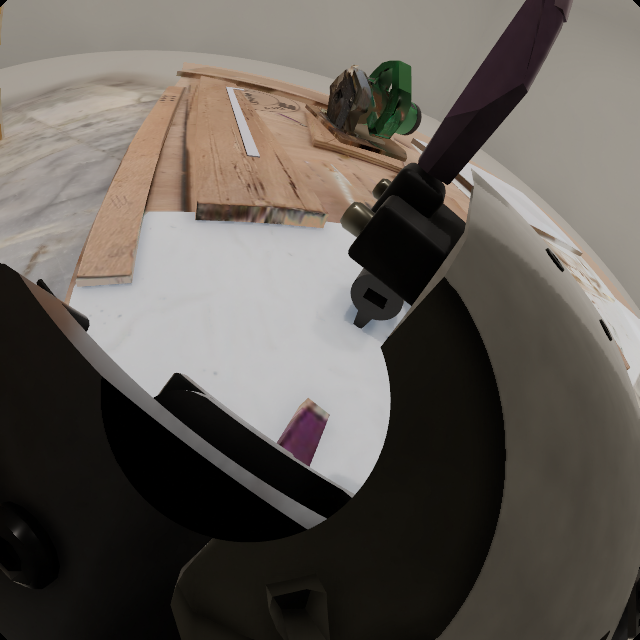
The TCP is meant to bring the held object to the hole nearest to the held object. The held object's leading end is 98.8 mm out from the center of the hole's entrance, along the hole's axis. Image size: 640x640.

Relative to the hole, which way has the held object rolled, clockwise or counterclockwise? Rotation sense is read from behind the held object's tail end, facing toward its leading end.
Clockwise

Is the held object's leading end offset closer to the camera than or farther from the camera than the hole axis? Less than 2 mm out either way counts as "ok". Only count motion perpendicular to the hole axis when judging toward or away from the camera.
Farther

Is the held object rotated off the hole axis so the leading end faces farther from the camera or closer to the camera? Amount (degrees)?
Farther, 12°

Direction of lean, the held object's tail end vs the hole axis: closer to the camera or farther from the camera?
Closer

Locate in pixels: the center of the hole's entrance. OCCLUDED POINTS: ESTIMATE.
(375, 298)

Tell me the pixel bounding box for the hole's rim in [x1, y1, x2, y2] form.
[362, 287, 389, 309]

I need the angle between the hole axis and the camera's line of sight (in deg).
37°

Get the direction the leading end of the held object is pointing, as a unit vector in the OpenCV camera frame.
[0.32, -0.46, 0.83]

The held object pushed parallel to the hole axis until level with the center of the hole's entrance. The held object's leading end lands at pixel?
(374, 301)
